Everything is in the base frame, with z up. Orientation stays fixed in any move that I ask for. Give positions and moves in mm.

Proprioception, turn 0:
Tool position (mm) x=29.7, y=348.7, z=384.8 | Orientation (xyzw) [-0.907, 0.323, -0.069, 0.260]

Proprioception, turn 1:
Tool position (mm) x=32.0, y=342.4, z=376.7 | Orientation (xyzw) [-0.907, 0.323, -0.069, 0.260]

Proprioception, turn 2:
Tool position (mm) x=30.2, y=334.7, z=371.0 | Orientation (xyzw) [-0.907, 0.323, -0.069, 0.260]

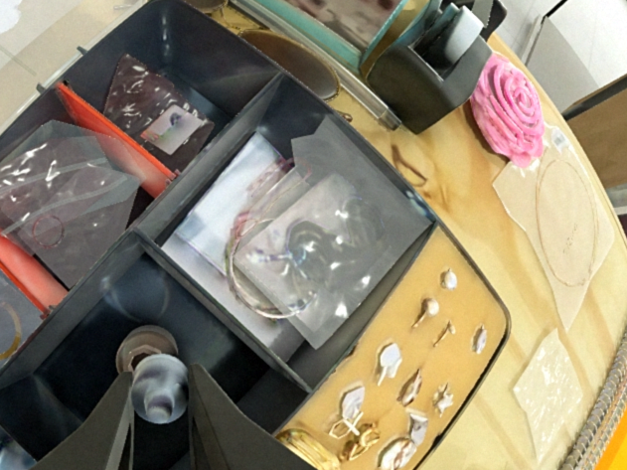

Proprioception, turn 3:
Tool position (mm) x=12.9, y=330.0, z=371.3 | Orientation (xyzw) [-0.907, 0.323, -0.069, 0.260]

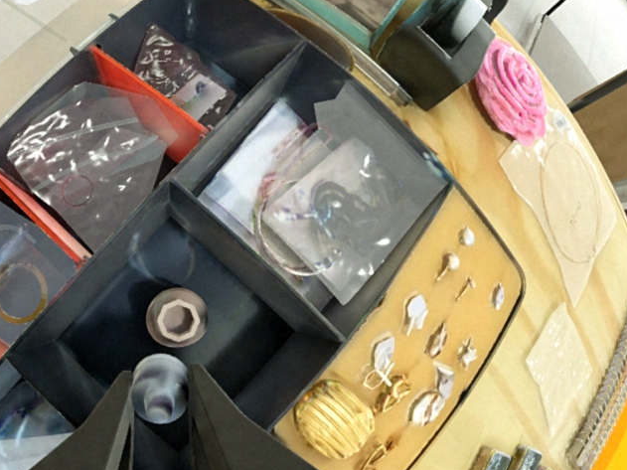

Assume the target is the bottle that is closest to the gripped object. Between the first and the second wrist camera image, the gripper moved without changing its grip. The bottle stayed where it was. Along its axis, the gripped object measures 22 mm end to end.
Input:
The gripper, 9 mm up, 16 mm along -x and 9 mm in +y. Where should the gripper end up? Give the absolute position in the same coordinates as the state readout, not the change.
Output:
x=-3.1, y=339.0, z=380.3
